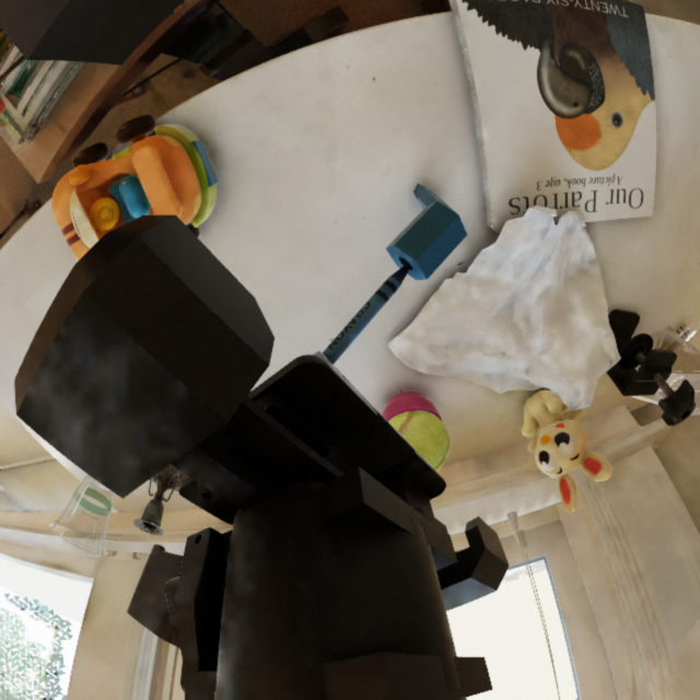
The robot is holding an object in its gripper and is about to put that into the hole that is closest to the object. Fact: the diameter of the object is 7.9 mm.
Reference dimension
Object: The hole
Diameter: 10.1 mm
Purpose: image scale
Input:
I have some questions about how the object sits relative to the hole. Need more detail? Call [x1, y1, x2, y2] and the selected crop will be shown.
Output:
[360, 220, 470, 330]
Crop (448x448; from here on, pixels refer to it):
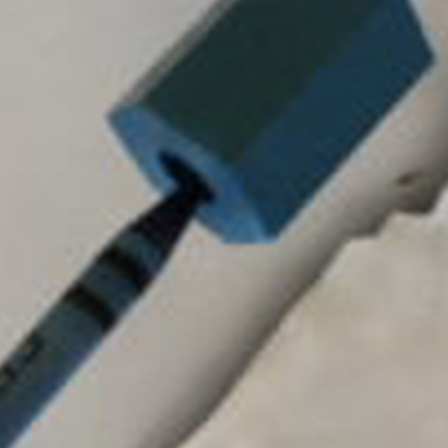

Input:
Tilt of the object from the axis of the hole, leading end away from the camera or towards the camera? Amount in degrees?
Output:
11° away
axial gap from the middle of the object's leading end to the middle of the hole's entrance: 0.04 cm
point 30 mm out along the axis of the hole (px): (37, 337)
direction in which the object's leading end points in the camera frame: [0.63, -0.74, 0.23]
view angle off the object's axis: 61°
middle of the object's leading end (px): (194, 190)
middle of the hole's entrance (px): (186, 177)
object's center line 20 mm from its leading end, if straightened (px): (96, 295)
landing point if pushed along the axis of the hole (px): (196, 187)
